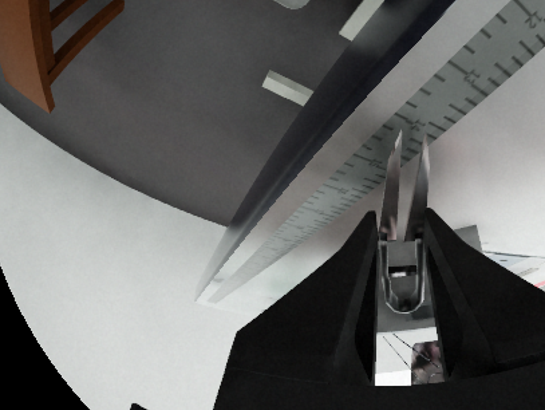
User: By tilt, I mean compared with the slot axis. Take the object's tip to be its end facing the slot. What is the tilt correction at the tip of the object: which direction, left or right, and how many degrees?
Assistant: Right, 14°
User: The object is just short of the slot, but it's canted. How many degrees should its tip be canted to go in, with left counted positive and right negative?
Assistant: -14°
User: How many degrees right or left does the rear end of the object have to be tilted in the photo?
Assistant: 14° left.
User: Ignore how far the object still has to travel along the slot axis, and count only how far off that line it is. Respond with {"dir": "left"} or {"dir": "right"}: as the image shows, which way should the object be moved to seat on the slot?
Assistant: {"dir": "right"}
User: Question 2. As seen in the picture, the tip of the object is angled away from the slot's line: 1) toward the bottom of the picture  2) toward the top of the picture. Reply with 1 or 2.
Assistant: 1
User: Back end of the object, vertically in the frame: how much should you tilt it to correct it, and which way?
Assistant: 21°, down
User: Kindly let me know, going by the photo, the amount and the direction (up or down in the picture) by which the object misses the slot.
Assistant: Up, 1.8 mm
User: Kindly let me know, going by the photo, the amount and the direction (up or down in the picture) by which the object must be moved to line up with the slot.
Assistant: Down, 1.8 mm
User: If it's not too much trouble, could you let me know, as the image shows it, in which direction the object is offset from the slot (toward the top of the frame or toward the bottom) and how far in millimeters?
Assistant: Toward the top of the frame, 1.8 mm
